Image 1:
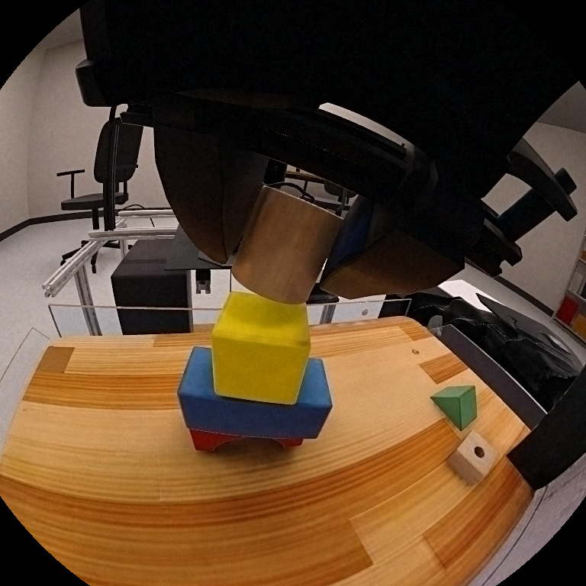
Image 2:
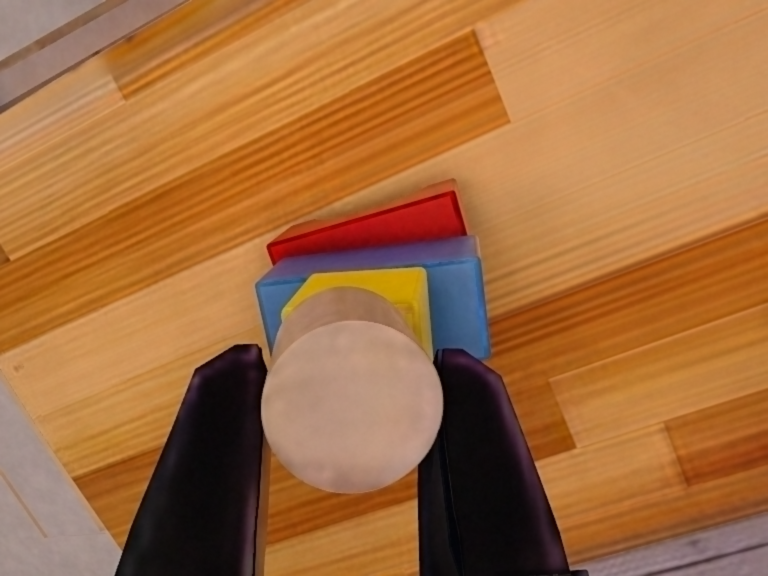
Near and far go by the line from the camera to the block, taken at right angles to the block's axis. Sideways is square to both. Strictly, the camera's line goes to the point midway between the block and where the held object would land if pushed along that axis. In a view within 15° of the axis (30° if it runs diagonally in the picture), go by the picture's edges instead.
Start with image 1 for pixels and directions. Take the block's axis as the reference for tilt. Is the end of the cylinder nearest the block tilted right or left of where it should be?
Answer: left
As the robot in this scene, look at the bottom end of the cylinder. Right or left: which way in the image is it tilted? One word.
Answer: left
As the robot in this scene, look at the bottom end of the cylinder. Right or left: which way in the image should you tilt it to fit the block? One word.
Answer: right
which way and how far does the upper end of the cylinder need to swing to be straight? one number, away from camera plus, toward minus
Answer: -5.7°
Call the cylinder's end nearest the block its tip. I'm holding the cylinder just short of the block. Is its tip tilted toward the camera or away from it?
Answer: Toward the camera.
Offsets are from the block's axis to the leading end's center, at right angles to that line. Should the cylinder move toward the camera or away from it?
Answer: toward
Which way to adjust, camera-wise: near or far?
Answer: Near.
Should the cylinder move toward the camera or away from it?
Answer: toward
